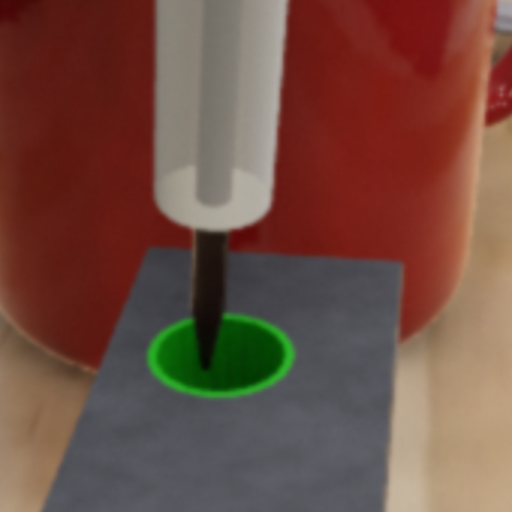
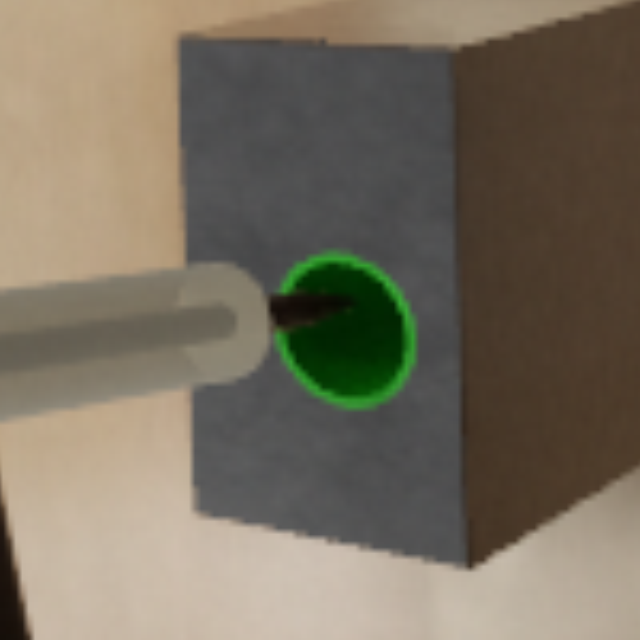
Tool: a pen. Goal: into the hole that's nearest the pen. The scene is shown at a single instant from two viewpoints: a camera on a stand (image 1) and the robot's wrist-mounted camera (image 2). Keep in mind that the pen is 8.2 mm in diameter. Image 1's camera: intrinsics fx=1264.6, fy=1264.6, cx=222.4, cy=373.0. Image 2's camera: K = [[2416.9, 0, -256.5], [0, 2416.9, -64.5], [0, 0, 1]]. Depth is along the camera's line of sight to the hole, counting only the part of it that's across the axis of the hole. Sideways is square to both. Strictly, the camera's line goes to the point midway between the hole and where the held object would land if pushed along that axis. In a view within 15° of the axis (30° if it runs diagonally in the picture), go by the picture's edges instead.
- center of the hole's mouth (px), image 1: (220, 353)
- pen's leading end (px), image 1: (205, 367)
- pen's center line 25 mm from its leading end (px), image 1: (219, 81)
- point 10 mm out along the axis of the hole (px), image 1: (217, 244)
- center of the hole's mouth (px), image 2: (343, 330)
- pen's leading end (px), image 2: (351, 301)
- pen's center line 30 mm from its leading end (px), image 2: (94, 340)
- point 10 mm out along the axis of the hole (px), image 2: (274, 359)
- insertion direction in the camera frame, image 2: [0.68, -0.09, 0.73]
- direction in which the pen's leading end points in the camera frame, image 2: [0.74, 0.02, 0.68]
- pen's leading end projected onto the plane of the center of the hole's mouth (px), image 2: (352, 301)
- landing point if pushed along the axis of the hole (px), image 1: (205, 369)
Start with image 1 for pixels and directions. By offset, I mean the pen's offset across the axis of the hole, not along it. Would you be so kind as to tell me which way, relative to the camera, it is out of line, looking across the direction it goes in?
Toward the camera
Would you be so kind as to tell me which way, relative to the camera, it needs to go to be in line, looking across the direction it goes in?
Away from the camera
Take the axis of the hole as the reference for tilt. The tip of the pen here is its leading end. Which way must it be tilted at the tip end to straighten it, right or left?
right
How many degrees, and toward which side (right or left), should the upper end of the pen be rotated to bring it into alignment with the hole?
4° to the left
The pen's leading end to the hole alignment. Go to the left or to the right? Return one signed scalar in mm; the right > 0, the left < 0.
1.3
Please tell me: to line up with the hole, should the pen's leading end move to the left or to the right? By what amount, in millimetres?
right, 1.3 mm
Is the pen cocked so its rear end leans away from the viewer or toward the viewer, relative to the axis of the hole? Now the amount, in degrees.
toward, 7°
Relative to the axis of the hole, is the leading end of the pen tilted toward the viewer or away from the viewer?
away
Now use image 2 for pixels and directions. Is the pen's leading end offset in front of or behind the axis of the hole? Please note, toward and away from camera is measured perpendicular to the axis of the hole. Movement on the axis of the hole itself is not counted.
in front
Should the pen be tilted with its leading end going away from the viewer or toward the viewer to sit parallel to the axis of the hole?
away
